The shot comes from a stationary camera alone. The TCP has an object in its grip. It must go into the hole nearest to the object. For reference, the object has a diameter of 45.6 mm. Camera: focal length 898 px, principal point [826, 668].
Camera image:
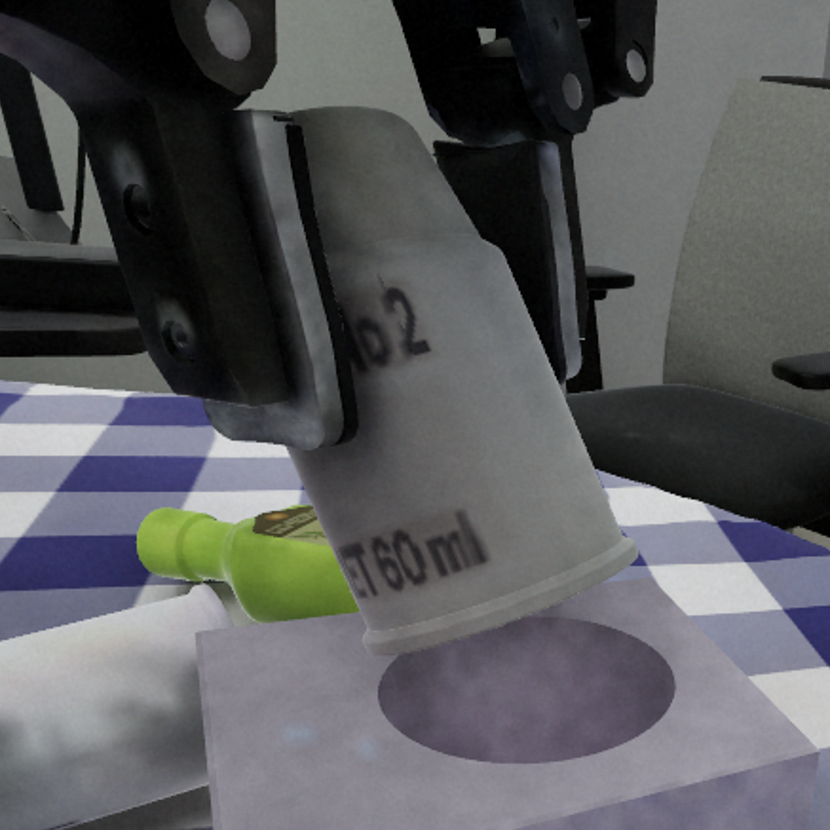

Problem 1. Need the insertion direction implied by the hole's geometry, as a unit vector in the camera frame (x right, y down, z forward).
[-0.14, 0.86, 0.49]

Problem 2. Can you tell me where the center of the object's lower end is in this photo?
[508, 599]

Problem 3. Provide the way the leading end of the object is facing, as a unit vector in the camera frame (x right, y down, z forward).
[0.29, 0.90, 0.32]

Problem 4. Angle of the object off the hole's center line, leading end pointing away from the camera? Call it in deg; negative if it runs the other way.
-17.5

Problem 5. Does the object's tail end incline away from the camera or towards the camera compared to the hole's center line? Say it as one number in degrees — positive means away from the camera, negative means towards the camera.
+17.5

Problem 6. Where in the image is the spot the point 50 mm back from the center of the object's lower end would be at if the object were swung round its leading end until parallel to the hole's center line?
[495, 277]

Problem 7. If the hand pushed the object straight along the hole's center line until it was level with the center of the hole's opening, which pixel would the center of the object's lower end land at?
[511, 664]

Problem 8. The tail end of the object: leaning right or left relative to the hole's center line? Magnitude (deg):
Left, 20.5°

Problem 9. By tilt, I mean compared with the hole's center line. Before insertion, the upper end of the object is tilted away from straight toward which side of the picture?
Left

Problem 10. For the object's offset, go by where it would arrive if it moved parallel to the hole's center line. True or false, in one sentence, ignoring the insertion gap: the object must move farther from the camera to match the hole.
False, it must not move farther from the camera.

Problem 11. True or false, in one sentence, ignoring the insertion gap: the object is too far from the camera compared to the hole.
True, it is too far from the camera.

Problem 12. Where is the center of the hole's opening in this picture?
[533, 680]

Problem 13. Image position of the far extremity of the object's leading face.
[522, 576]

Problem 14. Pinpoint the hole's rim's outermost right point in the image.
[674, 675]

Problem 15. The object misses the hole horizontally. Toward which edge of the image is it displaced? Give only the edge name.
left

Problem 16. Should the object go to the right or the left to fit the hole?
It should go to the right.

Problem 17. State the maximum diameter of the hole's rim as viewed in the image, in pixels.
296 px

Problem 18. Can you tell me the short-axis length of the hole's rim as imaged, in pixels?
147 px

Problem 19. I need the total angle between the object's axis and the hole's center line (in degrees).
26.7°
